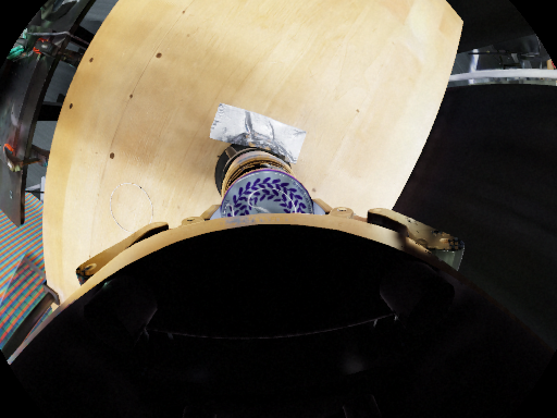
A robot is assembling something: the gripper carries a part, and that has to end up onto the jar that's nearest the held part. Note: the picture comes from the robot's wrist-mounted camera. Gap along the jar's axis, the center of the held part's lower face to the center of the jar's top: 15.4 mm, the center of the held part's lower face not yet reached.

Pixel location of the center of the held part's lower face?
(267, 216)
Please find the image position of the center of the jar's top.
(264, 203)
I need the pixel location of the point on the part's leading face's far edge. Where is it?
(281, 258)
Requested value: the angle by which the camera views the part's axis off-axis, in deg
11
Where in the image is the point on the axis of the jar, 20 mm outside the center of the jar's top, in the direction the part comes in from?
(266, 211)
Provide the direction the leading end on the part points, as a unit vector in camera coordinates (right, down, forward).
[-0.07, -0.16, 0.98]
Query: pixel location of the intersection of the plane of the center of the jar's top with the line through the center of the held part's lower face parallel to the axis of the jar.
(265, 209)
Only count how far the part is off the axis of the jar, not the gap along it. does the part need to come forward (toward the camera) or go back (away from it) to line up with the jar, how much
forward, 4.7 mm
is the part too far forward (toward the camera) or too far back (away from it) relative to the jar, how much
too far back, 4.7 mm
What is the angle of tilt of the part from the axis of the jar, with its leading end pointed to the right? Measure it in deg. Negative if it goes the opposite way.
3
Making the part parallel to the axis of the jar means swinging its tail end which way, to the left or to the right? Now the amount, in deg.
3° right
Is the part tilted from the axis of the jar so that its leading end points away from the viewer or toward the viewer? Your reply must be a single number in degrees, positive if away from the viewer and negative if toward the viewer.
10
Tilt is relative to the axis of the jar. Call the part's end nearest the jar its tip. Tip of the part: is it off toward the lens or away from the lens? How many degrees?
Away from the lens, 10°
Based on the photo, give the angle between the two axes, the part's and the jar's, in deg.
10
